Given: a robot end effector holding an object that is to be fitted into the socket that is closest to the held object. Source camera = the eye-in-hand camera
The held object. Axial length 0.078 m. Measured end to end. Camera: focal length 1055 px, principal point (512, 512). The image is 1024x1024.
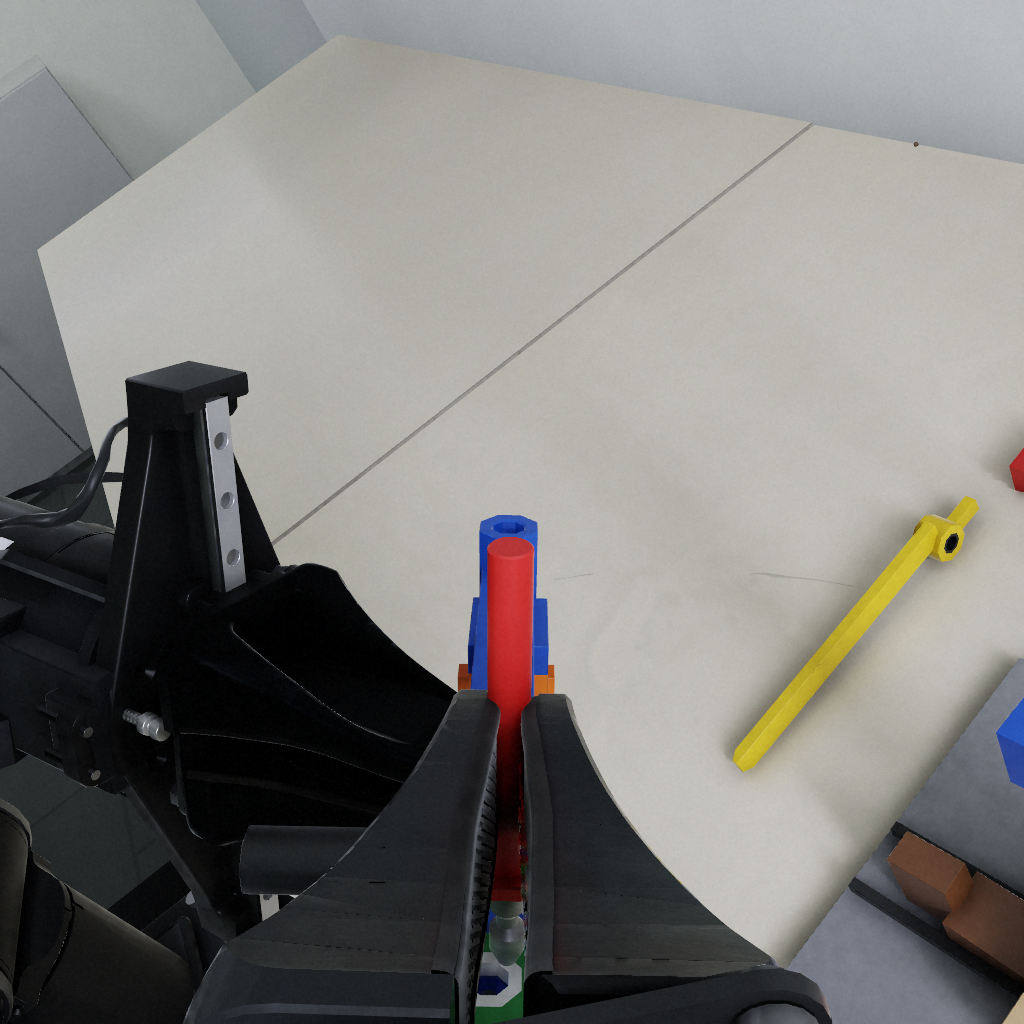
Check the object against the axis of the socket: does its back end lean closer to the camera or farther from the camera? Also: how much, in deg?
0 degrees
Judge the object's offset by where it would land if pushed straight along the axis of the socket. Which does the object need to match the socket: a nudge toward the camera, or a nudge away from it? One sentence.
It needs a nudge toward the camera.
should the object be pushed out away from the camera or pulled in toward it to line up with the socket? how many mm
pulled in toward the camera, 2 mm
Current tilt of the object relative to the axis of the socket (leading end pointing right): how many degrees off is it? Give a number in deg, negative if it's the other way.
0
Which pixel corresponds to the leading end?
(506, 959)
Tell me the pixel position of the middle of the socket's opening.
(488, 979)
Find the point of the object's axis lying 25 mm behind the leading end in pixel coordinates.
(507, 845)
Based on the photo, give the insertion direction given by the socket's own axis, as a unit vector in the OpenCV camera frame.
[-0.02, 0.90, 0.43]
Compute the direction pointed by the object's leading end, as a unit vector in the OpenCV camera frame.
[-0.01, 0.90, 0.43]
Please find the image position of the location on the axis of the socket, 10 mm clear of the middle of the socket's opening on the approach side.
(489, 935)
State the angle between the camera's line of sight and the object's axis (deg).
41
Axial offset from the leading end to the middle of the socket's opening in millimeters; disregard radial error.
3 mm
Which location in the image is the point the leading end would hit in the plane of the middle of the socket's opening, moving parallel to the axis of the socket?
(506, 971)
